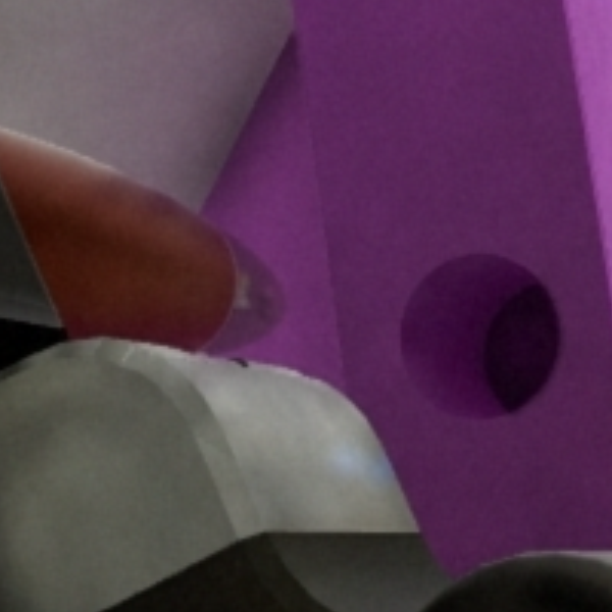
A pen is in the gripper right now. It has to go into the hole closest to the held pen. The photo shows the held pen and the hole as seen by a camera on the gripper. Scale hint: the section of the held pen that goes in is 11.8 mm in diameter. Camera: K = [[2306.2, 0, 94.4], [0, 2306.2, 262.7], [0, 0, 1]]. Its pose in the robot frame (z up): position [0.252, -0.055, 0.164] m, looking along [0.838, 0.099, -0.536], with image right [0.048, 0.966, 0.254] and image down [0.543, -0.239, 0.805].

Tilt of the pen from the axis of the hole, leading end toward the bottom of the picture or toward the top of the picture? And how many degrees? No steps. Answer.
Down, 0.7°

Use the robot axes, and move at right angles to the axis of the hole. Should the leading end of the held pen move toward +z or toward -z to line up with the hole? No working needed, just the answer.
+z

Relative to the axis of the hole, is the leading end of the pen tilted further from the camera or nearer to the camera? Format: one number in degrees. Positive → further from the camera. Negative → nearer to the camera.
-0.8

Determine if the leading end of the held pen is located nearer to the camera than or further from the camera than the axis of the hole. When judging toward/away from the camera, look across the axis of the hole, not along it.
Further

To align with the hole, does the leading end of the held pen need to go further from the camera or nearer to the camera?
Nearer

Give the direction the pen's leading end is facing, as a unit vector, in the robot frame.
[0.82, 0.51, -0.26]

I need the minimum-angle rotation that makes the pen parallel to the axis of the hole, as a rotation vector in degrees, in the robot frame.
[-1, 1, 0]
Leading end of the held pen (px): (264, 307)
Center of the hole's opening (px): (478, 336)
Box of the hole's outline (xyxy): [400, 253, 559, 419]
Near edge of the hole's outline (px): (558, 354)
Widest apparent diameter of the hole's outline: 166 px
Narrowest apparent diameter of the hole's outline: 158 px
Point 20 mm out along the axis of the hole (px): (397, 316)
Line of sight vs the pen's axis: 24.6°
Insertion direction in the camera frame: [0.46, 0.10, 0.88]
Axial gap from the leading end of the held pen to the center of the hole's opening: 32.1 mm
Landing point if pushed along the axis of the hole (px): (412, 339)
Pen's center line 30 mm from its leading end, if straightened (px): (73, 264)
